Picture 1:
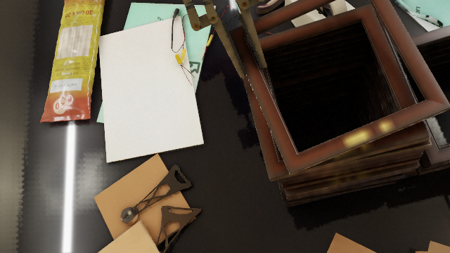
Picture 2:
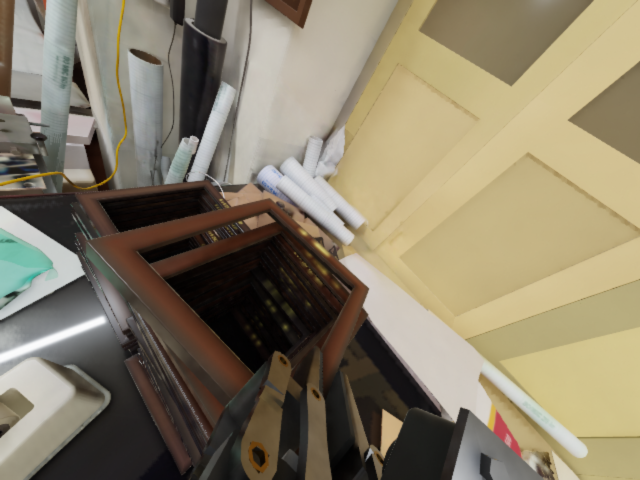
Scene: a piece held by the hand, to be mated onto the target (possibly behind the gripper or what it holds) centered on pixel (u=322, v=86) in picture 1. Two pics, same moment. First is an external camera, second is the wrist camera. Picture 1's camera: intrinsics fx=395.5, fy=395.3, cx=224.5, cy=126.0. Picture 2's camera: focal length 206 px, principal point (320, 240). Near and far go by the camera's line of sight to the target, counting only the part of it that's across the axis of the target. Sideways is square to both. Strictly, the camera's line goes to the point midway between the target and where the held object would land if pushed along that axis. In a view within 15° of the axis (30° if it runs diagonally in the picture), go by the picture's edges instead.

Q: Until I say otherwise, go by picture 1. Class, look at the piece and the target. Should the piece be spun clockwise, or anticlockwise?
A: clockwise

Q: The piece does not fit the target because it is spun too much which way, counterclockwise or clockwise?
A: counterclockwise

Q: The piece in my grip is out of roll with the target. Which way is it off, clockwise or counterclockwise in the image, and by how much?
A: Counterclockwise, by 8°.

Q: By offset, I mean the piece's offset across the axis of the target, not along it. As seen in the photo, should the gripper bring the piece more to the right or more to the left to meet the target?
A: It should bring it more to the left.

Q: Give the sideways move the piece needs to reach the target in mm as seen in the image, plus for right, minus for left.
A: -8.5 mm

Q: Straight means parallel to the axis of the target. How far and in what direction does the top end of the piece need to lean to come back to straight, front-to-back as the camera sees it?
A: 8° away from the camera

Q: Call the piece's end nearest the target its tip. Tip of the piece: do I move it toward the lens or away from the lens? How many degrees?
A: Toward the lens, 8°

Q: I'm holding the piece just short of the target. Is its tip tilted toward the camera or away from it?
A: Away from the camera.

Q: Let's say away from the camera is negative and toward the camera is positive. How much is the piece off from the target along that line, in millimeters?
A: -7.8 mm

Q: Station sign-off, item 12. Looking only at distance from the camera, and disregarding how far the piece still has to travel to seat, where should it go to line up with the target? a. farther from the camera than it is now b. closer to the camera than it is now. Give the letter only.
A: b

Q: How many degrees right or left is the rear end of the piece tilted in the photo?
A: 3° right.
